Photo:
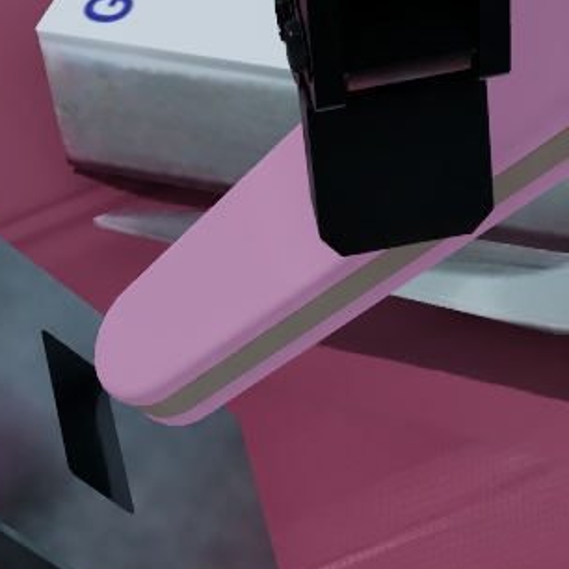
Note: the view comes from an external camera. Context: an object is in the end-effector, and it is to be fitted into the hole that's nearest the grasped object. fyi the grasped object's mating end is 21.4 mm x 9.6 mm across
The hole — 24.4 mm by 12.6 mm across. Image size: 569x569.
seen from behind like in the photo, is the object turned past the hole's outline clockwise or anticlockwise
anticlockwise
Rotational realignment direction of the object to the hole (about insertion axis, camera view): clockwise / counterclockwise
clockwise
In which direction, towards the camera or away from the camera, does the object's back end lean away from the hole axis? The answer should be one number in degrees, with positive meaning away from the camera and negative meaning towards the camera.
-1
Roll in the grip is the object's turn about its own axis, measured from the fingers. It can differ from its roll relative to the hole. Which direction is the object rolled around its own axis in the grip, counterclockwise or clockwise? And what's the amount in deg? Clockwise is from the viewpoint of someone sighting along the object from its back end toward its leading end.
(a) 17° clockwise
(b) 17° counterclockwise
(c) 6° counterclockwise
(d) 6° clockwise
b
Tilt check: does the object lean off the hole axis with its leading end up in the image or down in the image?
Down
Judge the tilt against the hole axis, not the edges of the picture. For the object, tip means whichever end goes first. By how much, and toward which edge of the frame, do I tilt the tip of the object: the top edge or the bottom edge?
4° toward the top edge
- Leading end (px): [119, 388]
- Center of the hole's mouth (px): [87, 420]
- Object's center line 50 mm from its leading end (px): [449, 127]
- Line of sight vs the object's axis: 67°
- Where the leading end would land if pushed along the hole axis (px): [81, 414]
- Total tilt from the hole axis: 4°
